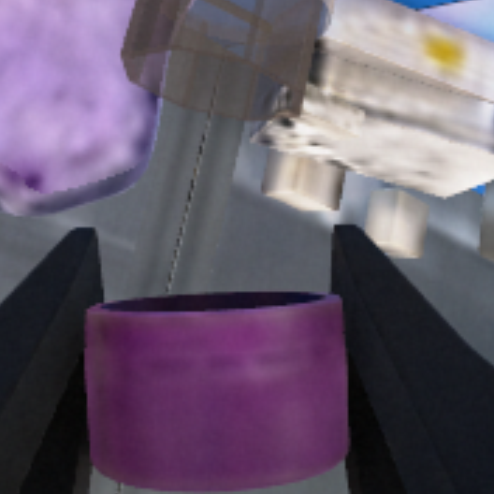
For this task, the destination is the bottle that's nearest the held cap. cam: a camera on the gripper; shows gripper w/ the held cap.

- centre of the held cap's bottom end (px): (213, 300)
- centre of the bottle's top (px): (212, 86)
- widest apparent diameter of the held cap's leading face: 260 px
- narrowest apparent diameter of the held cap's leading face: 21 px
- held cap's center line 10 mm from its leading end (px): (217, 392)
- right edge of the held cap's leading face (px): (341, 295)
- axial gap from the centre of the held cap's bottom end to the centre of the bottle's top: 24.8 mm
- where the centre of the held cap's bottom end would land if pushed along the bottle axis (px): (256, 103)

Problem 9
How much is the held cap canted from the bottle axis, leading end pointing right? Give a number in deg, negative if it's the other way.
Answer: -16

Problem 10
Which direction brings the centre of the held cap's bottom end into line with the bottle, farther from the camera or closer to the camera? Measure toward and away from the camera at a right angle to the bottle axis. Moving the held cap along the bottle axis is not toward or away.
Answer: closer

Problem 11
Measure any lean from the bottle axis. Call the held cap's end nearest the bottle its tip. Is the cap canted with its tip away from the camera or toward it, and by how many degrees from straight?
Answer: Tip toward the camera, 10°

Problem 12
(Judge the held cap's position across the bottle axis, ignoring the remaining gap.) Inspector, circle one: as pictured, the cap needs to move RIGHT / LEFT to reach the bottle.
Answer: Left
